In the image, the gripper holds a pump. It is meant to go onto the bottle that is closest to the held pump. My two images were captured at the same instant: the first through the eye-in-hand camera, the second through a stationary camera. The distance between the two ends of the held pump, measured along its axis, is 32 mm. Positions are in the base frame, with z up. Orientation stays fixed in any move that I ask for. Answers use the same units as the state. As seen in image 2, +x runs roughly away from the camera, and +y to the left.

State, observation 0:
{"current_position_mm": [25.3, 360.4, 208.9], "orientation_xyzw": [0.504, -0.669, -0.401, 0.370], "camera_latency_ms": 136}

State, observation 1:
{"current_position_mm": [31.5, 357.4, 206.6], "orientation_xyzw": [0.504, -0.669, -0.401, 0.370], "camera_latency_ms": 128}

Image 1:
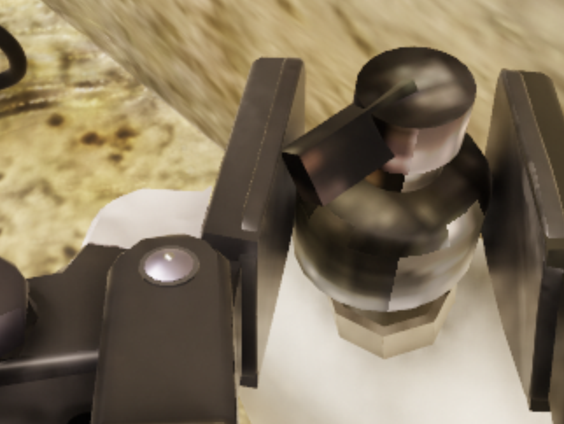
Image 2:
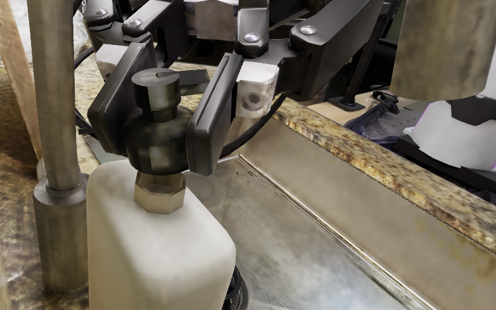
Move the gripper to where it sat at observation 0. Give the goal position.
[25.3, 360.4, 208.9]
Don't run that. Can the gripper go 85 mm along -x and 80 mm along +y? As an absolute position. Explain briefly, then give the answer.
Now at [31.5, 357.4, 206.6]
Move by [-85.0, 80.0, 0.0]
x: 31.5 - 85.0 = -53.5
y: 357.4 + 80.0 = 437.4
z: 206.6 + 0.0 = 206.6
Answer: [-53.5, 437.4, 206.6]
